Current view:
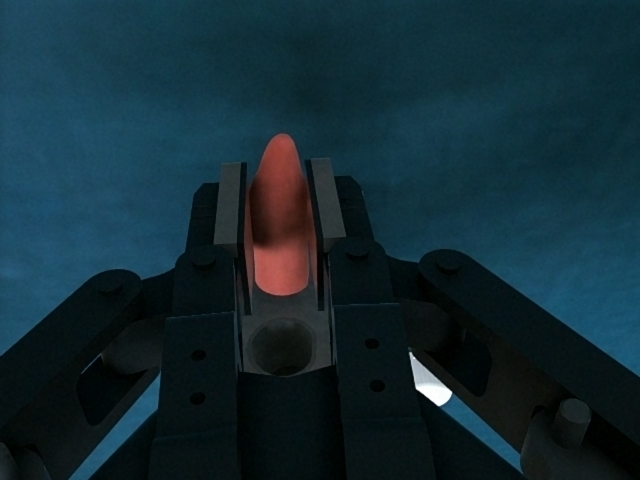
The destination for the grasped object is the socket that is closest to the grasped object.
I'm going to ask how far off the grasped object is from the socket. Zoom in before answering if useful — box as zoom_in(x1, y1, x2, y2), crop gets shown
zoom_in(40, 20, 430, 410)
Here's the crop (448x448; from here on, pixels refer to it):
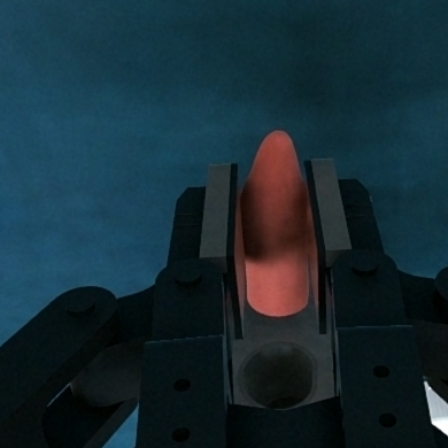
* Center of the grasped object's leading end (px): (278, 295)
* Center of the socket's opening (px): (278, 376)
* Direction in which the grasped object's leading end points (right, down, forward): [-0.01, 0.79, 0.61]
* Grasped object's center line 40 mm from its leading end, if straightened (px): (259, 182)
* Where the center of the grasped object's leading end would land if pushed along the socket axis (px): (285, 336)
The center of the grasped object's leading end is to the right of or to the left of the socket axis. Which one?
Right
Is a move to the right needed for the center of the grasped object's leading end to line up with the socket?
No
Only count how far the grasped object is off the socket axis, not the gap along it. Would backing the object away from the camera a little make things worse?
Yes
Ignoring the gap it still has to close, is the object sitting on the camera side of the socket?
No
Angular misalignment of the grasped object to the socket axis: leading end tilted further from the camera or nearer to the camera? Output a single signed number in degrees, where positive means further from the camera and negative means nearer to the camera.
-12
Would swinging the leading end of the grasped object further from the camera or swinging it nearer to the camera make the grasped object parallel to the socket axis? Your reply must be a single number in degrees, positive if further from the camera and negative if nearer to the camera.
+12
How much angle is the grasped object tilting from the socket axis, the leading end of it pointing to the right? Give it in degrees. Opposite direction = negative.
-6
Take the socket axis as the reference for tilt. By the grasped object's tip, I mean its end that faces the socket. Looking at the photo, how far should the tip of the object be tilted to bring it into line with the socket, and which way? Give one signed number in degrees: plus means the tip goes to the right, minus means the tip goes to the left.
6°
